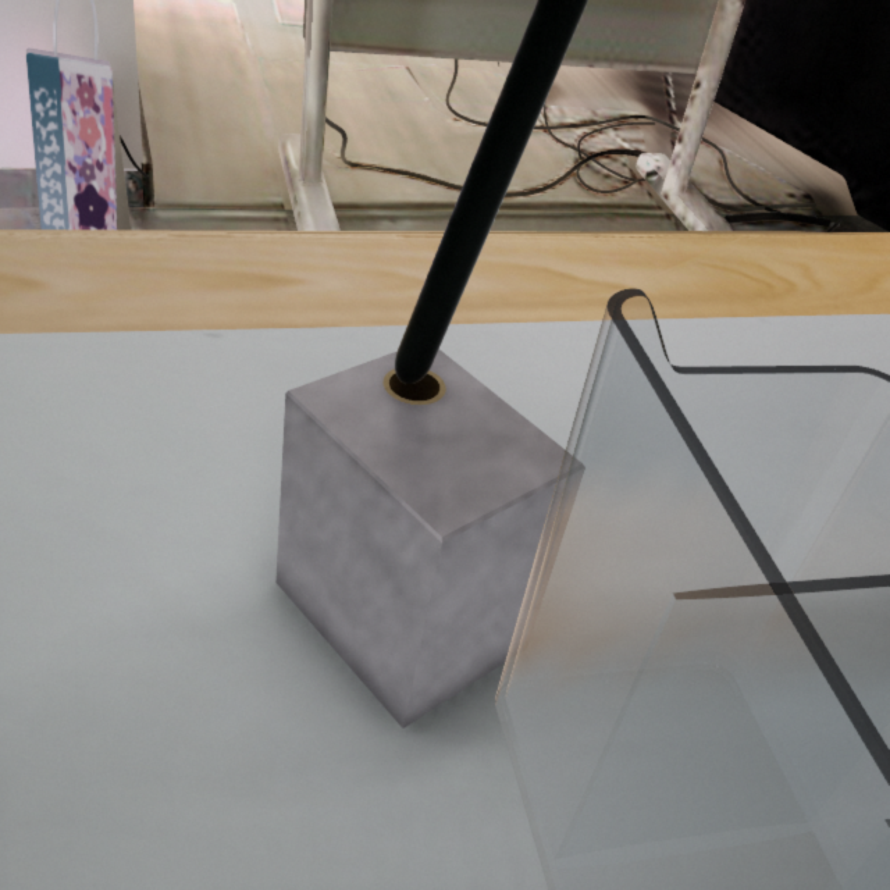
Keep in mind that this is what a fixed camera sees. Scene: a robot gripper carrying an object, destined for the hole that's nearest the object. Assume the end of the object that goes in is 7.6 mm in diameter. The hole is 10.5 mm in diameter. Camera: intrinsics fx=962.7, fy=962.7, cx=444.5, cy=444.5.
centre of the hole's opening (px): [414, 385]
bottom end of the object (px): [404, 381]
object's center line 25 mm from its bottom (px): [446, 280]
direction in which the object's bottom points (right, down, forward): [-0.34, 0.73, 0.59]
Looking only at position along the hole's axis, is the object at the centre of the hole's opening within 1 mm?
yes
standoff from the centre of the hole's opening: 0.5 mm
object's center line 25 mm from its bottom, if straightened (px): [420, 275]
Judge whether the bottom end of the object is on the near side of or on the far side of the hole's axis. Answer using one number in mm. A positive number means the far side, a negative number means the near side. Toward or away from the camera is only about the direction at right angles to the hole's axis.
0.1
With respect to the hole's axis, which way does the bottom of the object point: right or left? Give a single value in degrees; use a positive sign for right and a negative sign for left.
-11
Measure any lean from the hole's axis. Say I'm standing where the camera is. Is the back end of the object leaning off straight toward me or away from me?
Away
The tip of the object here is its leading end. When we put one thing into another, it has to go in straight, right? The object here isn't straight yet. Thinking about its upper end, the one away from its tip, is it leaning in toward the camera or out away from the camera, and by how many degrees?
Out away from the camera, 2 degrees.
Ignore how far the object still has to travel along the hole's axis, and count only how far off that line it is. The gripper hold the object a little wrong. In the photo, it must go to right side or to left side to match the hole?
Right side
